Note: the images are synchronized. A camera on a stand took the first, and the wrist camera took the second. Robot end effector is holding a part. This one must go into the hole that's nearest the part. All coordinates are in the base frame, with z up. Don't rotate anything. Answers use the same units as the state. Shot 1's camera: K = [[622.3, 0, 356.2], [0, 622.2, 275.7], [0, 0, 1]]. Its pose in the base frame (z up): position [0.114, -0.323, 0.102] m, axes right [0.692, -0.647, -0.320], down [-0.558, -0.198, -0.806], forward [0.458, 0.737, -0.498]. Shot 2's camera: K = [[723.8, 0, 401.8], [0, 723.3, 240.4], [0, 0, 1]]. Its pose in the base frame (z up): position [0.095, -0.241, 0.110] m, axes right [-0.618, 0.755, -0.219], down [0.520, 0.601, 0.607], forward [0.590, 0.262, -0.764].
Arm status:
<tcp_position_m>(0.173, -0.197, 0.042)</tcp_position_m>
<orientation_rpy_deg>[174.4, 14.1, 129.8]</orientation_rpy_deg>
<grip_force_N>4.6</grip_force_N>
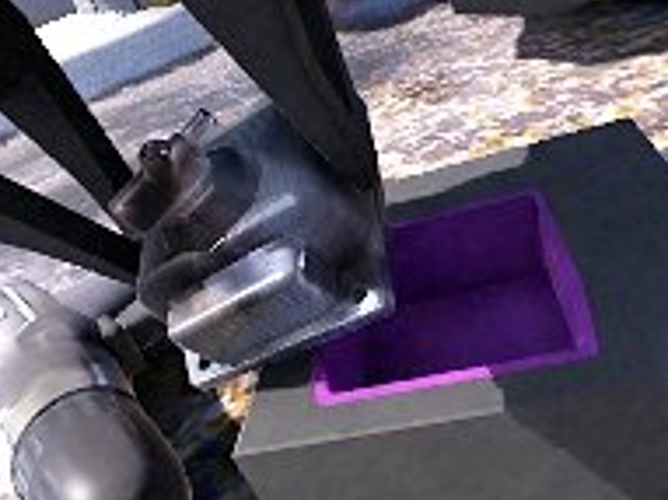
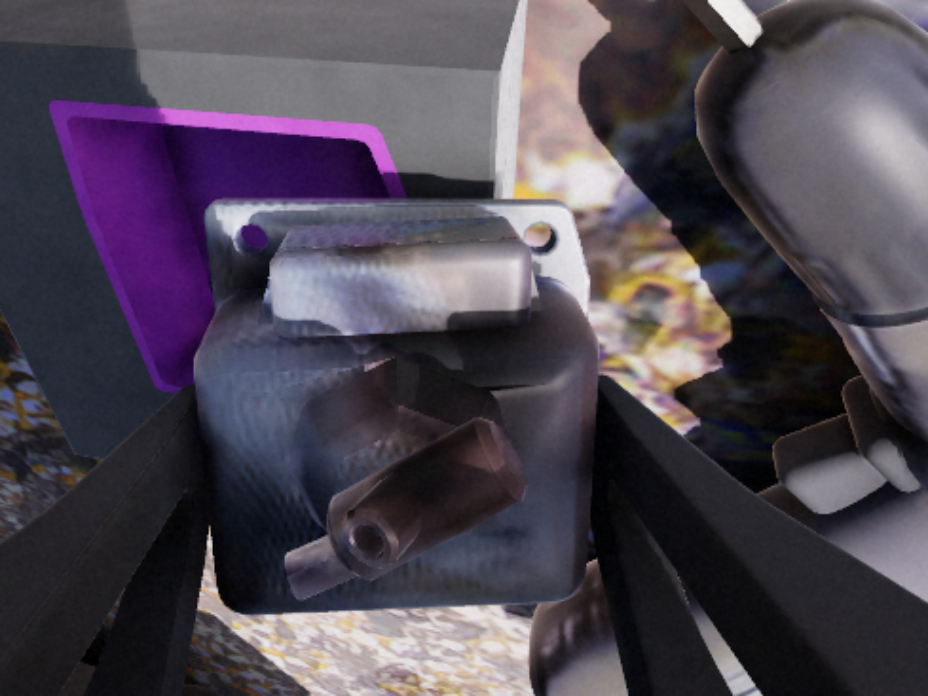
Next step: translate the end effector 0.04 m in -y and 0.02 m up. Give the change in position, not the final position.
(0.000, -0.040, 0.020)

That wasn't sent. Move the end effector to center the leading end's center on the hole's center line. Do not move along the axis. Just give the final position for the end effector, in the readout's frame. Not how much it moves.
(0.194, -0.223, 0.042)
